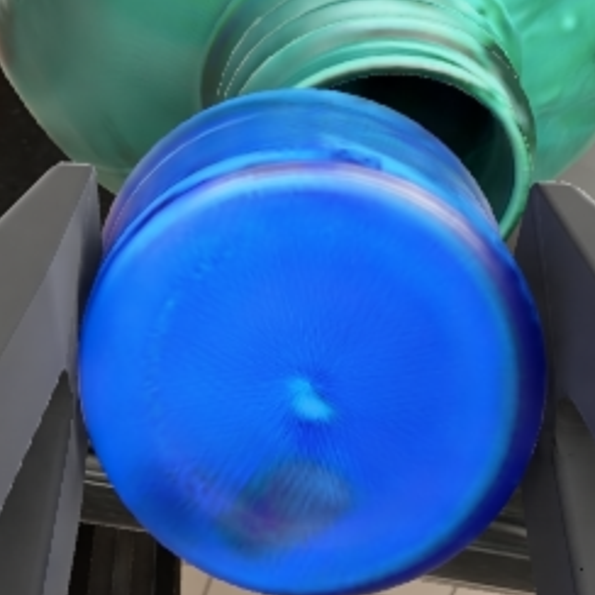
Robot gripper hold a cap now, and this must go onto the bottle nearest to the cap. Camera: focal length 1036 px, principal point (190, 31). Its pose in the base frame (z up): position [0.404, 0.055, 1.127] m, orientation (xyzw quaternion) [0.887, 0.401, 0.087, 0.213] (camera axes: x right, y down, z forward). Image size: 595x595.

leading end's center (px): (298, 284)
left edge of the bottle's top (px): (240, 215)
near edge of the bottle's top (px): (365, 63)
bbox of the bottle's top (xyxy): [239, 62, 534, 304]
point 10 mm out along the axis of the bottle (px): (403, 260)
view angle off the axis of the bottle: 36 degrees
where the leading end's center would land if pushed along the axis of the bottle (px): (290, 220)
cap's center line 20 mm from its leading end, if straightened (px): (320, 476)
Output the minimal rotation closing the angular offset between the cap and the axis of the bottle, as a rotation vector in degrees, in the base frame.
[12, 17, 0]
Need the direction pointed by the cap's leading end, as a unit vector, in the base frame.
[0.30, -0.20, -0.93]
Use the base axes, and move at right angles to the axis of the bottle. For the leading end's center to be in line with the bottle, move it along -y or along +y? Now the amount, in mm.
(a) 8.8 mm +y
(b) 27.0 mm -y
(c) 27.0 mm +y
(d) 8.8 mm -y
a
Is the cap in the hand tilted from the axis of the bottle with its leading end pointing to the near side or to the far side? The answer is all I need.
far side
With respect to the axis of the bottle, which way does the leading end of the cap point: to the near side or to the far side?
far side
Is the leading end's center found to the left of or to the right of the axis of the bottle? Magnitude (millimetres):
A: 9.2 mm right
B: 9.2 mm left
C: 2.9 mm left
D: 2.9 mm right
B
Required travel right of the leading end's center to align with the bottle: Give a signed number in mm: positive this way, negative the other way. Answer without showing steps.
9.2
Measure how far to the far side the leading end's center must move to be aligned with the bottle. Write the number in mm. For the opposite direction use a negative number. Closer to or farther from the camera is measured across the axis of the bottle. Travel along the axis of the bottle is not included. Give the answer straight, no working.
-1.6
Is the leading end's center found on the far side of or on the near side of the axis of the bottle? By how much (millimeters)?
far side, 1.6 mm
